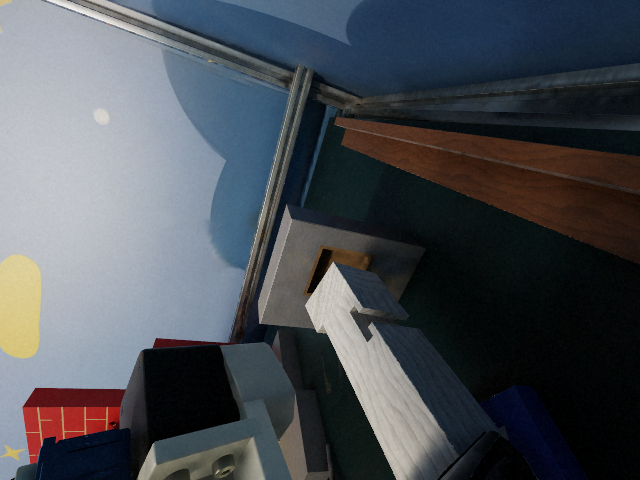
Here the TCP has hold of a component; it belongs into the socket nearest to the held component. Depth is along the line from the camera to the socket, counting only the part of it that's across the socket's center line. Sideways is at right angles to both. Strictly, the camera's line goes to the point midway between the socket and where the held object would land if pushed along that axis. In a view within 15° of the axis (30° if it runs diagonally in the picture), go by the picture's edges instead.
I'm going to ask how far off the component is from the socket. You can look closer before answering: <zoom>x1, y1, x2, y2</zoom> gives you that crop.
<zoom>200, 130, 540, 470</zoom>
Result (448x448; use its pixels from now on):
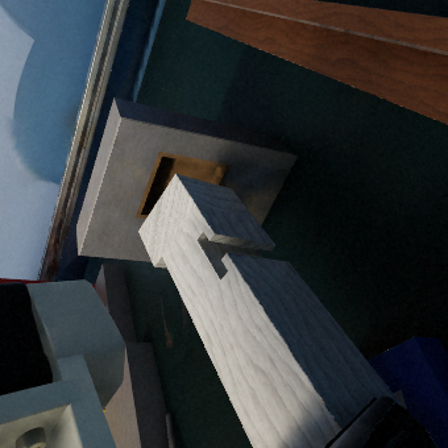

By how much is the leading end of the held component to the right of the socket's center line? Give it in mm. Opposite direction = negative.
-3.3
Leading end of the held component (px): [185, 209]
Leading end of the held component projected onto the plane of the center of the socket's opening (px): [174, 185]
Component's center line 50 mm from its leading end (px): [228, 279]
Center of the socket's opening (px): [183, 191]

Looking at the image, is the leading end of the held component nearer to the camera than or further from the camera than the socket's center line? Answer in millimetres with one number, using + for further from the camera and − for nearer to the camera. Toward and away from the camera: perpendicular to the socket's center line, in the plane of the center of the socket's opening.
-7.4

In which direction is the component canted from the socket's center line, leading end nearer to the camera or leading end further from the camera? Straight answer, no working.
Nearer

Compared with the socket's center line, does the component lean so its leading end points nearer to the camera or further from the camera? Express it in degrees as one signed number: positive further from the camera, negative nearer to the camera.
-9.0
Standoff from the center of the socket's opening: 25.1 mm

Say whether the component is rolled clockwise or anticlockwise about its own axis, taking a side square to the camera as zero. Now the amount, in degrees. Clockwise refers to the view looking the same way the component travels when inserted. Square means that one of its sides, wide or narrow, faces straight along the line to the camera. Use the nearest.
Anticlockwise, 34.4°

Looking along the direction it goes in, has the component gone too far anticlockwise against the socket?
No

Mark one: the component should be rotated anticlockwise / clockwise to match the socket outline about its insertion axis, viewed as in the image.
anticlockwise
